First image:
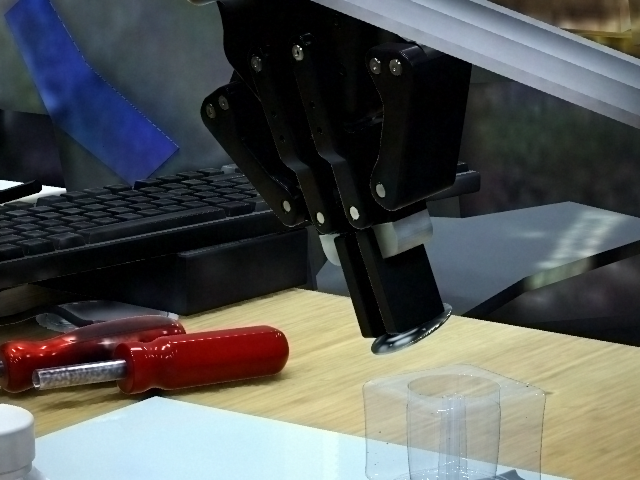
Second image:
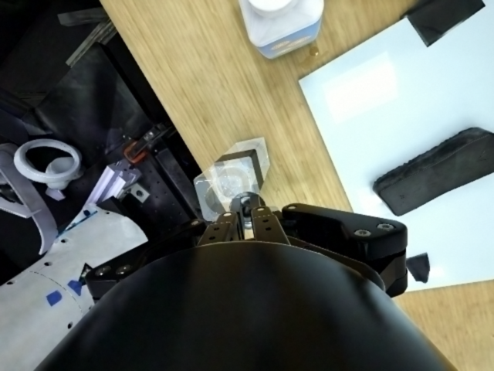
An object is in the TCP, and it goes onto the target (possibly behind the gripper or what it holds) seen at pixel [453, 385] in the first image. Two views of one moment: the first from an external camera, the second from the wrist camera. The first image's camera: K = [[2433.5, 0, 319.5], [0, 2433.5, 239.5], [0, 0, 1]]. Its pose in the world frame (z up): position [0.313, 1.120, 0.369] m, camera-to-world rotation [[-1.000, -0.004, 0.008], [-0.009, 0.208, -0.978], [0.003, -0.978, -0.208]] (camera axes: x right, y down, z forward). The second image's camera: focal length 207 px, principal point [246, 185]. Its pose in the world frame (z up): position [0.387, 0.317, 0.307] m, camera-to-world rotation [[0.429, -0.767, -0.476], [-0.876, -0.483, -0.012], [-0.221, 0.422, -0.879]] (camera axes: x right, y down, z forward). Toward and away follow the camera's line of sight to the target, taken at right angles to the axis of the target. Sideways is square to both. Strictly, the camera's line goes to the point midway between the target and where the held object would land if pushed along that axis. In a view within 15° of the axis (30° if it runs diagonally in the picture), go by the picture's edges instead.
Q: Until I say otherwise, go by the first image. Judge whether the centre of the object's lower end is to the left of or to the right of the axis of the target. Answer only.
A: left
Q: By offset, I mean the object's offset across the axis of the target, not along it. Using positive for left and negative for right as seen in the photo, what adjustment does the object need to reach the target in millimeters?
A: -14 mm
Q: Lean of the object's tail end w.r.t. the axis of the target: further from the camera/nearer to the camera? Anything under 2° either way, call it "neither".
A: nearer
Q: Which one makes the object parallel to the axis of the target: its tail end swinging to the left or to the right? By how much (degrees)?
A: 28° right
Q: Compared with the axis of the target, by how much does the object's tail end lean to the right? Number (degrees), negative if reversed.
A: -28
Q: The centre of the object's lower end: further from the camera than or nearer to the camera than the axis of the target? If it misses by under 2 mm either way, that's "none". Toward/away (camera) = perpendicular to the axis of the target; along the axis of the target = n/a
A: further
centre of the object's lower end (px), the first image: [412, 330]
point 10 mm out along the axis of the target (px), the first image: [454, 357]
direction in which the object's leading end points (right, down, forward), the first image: [0.48, 0.85, 0.23]
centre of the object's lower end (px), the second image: [247, 210]
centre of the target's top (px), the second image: [220, 200]
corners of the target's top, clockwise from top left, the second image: [191, 178], [240, 175], [248, 221], [203, 221]
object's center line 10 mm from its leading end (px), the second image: [247, 211]
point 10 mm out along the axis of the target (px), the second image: [216, 206]
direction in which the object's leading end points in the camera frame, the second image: [0.04, 0.03, 1.00]
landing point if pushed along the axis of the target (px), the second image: [250, 202]
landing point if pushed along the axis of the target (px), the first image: [411, 366]
